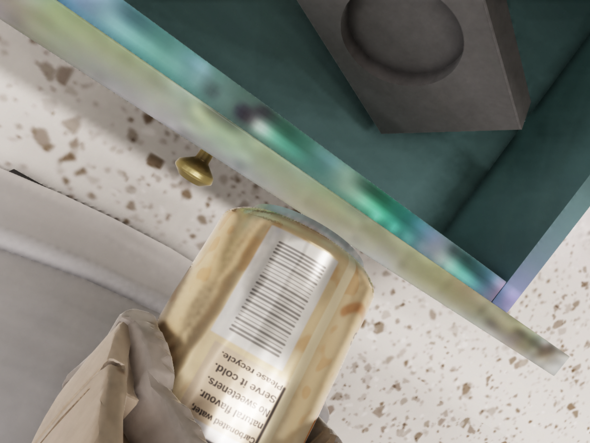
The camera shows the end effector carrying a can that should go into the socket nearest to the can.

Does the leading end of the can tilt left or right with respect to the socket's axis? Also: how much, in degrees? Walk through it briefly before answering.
Leading end at x=307, y=238
50 mm back along its center line: x=243, y=354
If it were straight, that would be at x=250, y=358
The difference has a component of 8.3 px left
At about 2.77 px/mm, that's 8.3 / 2.77 = 3.0 mm
Its tail end leans asin(3.0 / 50) = 3° that way, so its leading end points right
So: right, 3°
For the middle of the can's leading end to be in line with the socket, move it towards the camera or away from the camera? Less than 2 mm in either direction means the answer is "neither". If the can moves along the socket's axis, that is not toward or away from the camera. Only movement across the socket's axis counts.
away
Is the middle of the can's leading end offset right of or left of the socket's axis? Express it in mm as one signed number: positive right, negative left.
0.9
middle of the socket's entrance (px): x=398, y=40
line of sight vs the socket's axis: 46°
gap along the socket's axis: 137.3 mm
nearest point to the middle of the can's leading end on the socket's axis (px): x=296, y=255
